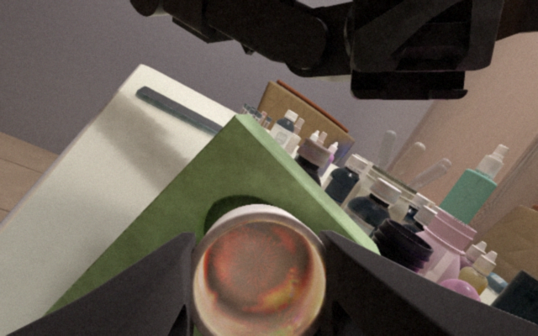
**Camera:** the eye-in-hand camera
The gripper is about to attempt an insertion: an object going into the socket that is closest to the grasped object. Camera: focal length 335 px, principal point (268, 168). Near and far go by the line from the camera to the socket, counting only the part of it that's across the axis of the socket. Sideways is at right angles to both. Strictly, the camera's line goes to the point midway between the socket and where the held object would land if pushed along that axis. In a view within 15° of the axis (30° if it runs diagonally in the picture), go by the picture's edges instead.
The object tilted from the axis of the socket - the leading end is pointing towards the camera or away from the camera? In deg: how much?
Away, 11 deg

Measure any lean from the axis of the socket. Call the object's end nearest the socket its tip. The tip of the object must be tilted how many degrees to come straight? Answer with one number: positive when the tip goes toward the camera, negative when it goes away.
+11°

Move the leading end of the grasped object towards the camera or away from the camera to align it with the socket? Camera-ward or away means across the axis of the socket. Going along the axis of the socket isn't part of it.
Away

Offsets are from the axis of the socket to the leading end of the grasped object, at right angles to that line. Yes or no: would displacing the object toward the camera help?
No

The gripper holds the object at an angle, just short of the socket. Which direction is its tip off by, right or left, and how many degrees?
Left, 9 degrees

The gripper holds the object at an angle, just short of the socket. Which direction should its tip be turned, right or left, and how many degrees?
Right, 9 degrees

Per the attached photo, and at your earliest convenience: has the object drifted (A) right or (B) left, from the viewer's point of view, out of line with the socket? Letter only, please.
A

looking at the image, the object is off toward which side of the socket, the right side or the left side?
the right side

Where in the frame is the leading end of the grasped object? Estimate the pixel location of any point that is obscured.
(257, 260)

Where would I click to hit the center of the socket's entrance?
(243, 245)

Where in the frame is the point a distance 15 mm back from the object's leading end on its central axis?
(260, 284)

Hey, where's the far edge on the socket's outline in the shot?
(221, 287)

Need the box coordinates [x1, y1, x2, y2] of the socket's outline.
[193, 194, 295, 294]

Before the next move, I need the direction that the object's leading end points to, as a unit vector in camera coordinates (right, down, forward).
[-0.08, -0.05, 1.00]

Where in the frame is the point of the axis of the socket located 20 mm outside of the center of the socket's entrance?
(224, 277)

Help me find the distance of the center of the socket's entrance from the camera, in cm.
10.2 cm

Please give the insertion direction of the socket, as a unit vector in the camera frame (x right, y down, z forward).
[0.15, -0.15, 0.98]

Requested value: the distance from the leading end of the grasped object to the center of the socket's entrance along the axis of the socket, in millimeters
17.3 mm

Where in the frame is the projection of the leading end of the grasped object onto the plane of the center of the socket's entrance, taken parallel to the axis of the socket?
(268, 235)
